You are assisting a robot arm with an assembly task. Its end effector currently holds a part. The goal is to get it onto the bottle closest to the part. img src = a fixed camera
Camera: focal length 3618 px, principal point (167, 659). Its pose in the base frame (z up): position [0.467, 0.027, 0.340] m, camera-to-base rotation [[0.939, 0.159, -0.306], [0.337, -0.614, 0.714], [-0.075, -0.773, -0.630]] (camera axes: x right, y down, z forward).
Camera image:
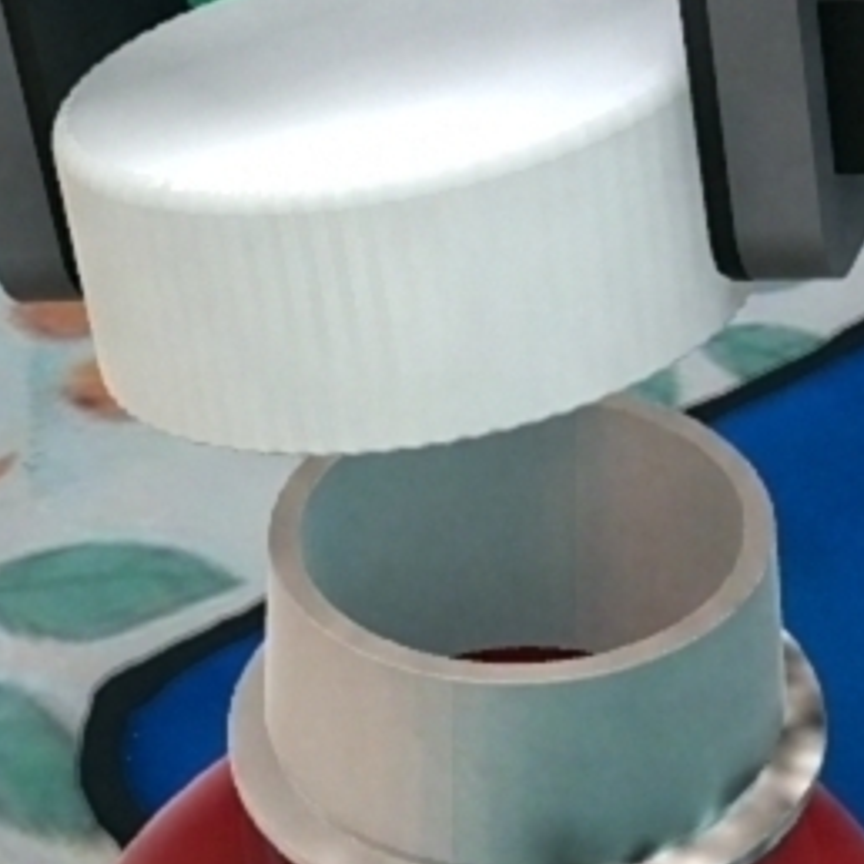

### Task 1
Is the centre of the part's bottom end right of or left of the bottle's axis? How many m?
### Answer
0.0054 m left
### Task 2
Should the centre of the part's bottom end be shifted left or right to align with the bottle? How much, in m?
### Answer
0.0054 m right
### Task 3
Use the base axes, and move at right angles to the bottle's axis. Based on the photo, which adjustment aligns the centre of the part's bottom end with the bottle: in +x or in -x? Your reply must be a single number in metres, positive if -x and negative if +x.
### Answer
-0.0041
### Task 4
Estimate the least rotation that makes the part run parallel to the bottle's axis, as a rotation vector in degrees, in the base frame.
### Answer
[8, 11, 0]
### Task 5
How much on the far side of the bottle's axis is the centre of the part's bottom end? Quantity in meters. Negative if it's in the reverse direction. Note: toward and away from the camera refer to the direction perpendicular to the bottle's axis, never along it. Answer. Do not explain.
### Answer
-0.0038
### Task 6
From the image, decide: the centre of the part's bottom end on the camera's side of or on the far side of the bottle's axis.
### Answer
Camera's side
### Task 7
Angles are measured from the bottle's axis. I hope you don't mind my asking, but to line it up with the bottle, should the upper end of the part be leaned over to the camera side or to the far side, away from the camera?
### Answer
Camera side
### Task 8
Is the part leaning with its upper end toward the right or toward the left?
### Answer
Its upper end is leaning toward the left.
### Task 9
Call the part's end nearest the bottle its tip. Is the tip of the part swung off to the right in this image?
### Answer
Yes.
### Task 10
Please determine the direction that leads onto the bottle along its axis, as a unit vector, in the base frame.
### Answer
[0.00, 0.00, -1.00]
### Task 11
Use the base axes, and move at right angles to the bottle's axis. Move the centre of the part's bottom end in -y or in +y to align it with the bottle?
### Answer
+y
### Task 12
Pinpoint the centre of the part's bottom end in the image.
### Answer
(427, 307)
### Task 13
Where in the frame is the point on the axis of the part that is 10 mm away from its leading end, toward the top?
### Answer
(400, 155)
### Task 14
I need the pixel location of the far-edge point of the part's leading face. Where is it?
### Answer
(435, 184)
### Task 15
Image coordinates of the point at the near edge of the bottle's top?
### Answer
(526, 684)
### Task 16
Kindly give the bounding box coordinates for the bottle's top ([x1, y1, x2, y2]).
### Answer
[268, 375, 772, 682]
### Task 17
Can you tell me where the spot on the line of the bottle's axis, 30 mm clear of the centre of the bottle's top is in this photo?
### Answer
(512, 123)
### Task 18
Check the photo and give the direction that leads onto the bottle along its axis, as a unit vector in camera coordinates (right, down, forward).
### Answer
[0.07, 0.77, 0.63]
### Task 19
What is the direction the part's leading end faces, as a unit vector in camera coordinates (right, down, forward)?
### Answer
[0.20, 0.87, 0.46]
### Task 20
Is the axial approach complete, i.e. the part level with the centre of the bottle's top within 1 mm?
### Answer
No
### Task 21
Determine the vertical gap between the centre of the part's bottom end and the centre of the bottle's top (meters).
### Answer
0.0195
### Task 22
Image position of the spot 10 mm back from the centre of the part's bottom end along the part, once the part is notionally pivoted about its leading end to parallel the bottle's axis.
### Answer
(422, 167)
